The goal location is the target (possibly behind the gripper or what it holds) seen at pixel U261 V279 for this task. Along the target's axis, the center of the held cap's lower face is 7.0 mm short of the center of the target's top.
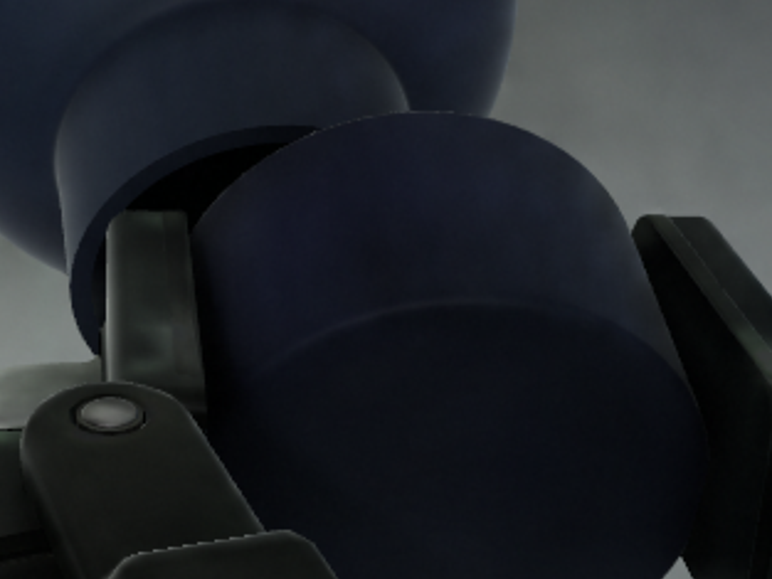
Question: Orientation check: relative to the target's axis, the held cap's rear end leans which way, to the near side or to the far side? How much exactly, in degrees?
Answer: near side, 5 degrees
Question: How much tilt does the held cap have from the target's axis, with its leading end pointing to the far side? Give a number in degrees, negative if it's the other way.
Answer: 5
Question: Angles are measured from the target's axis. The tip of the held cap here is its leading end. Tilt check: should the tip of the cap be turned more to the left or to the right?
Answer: left
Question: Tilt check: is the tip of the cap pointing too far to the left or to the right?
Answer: right
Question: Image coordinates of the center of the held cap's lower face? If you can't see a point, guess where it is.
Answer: (400, 300)
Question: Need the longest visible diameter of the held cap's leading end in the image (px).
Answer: 470 px
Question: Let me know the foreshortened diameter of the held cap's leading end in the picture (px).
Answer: 359 px
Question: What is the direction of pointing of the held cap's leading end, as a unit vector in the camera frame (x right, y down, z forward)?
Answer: [0.00, -0.56, 0.83]
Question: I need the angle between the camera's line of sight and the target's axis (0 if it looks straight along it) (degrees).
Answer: 43 degrees
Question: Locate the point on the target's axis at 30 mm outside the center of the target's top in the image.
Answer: (315, 522)
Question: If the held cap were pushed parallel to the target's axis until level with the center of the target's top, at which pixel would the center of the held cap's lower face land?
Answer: (384, 250)
